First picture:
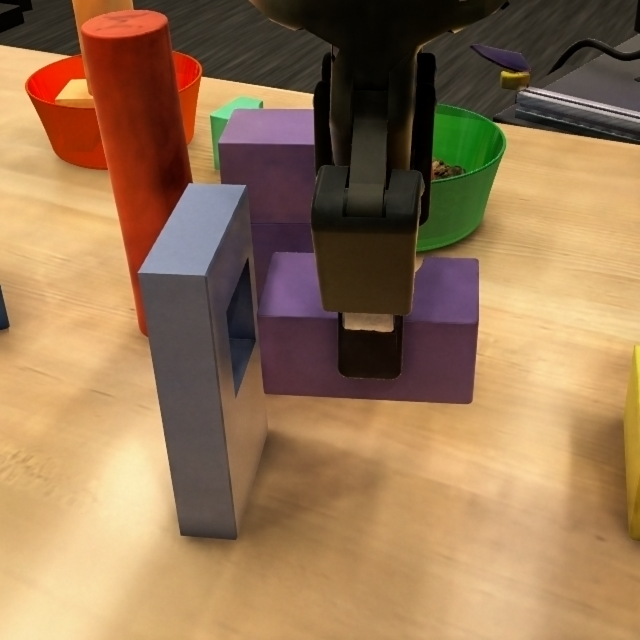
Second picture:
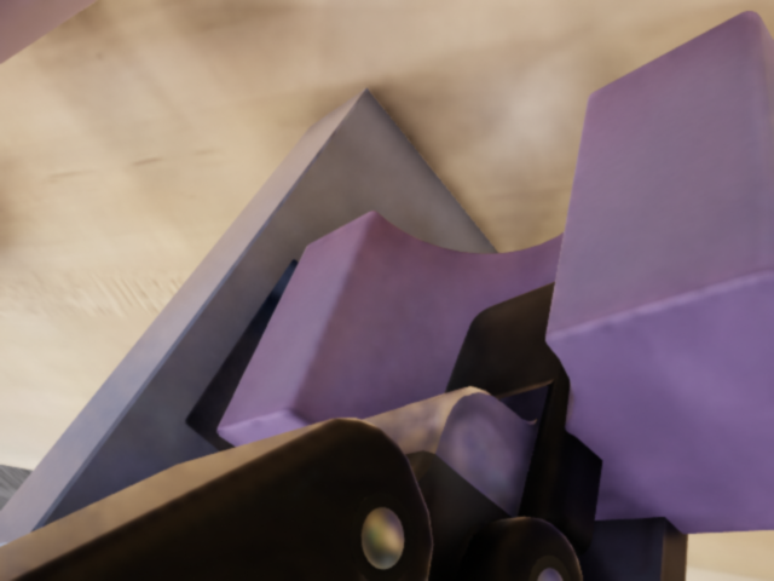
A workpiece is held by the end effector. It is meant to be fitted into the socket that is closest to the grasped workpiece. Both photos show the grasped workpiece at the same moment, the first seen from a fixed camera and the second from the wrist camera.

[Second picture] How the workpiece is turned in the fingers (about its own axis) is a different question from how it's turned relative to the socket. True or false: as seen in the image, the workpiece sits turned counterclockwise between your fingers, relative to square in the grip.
True

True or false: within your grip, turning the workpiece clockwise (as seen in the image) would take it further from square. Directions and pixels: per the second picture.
False

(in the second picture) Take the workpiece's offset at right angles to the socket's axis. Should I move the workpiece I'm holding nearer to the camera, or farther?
I should move it farther.

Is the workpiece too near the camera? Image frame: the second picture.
Yes

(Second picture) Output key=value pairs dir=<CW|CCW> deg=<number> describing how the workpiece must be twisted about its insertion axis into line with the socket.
dir=CW deg=6

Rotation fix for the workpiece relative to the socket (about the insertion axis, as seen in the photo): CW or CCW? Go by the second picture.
CW
